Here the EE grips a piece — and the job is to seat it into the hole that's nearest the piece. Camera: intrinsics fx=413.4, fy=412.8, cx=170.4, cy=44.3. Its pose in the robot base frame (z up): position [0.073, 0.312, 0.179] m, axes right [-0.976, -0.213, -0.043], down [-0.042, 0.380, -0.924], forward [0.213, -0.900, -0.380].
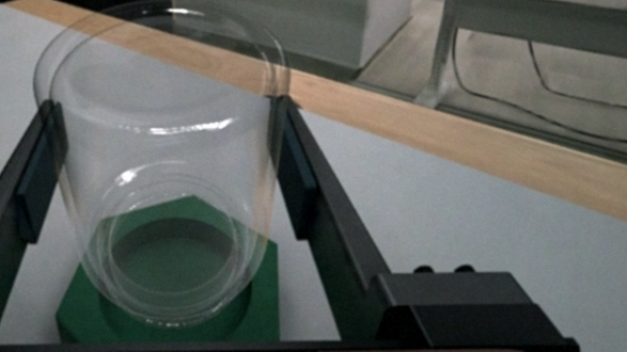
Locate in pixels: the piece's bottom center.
(173, 250)
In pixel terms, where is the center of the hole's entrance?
(174, 275)
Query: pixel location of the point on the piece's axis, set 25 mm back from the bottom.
(171, 213)
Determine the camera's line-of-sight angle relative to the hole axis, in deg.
38
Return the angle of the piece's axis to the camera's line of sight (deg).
32
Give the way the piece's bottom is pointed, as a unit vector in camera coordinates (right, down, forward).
[0.04, 0.85, 0.53]
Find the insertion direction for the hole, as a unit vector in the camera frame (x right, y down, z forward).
[0.04, 0.92, 0.38]
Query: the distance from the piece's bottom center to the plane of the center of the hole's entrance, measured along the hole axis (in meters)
0.009
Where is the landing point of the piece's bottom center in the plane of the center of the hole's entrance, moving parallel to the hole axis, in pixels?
(174, 265)
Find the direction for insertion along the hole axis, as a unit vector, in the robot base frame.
[0.00, 0.00, -1.00]
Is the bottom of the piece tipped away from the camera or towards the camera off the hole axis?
away
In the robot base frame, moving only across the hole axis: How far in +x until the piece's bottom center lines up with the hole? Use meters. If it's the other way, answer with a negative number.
-0.001
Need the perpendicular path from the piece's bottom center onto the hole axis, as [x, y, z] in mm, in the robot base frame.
[-1.1, 4.8, 0.0]
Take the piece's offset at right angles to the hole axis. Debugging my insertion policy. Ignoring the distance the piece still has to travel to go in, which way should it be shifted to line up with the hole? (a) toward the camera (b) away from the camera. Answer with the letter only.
a
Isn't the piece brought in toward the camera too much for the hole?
No
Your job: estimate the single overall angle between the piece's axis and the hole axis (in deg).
9
